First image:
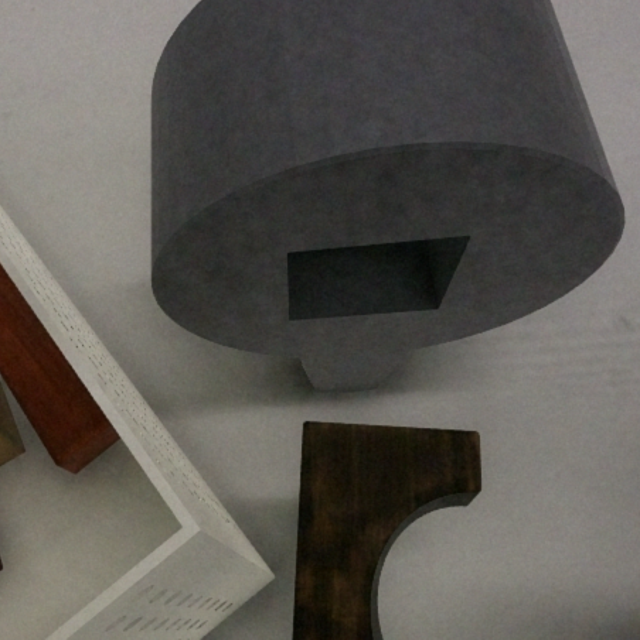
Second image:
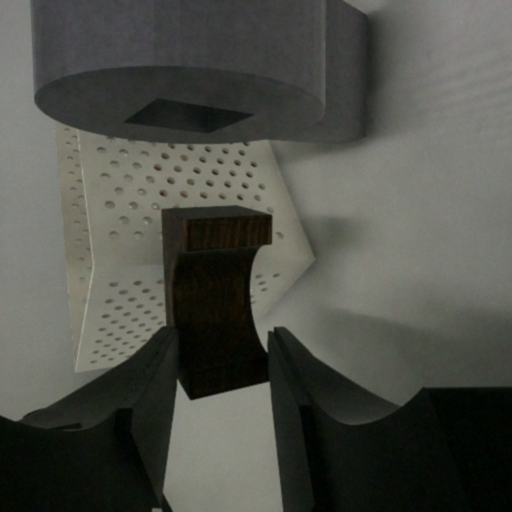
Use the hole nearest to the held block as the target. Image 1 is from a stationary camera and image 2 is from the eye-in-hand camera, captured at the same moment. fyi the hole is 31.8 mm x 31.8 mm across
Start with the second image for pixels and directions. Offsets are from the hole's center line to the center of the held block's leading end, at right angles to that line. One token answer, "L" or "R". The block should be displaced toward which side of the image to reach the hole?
L
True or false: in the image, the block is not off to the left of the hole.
True
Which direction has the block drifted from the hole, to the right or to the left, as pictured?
It has drifted to the right.
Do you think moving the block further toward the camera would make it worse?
No
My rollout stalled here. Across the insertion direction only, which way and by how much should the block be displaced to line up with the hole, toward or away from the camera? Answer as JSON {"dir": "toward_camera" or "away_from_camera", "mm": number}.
{"dir": "toward_camera", "mm": 3}
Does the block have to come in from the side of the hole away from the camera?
Yes
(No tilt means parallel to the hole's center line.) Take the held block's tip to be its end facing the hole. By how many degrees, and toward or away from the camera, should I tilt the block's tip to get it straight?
9 degrees, away from the camera.
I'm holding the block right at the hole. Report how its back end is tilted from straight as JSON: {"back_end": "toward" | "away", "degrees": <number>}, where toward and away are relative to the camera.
{"back_end": "away", "degrees": 9}
